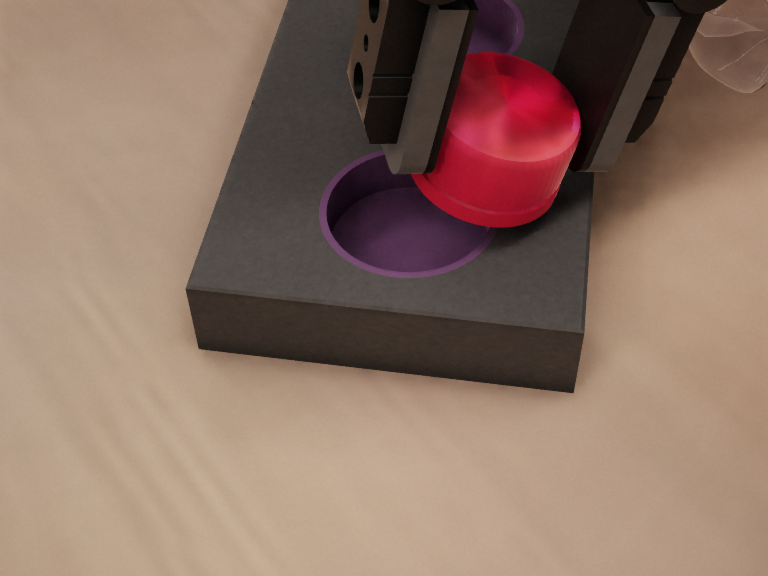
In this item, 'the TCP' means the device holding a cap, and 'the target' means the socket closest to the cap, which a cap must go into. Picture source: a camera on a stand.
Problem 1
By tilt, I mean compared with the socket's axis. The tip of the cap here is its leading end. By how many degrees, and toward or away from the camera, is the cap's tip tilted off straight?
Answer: 2 degrees, away from the camera.
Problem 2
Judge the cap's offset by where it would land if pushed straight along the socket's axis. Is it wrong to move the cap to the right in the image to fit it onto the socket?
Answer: Yes
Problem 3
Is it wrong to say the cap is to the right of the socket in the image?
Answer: No
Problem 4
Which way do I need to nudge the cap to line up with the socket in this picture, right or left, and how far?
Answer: Left, 14.2 mm
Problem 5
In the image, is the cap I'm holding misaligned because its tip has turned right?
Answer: No
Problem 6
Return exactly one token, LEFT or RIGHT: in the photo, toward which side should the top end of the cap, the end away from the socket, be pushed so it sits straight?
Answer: LEFT
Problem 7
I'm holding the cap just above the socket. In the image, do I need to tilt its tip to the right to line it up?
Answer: Yes
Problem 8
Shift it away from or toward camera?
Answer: Toward
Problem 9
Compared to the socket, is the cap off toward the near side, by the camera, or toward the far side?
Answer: Toward the far side, 3.1 mm.
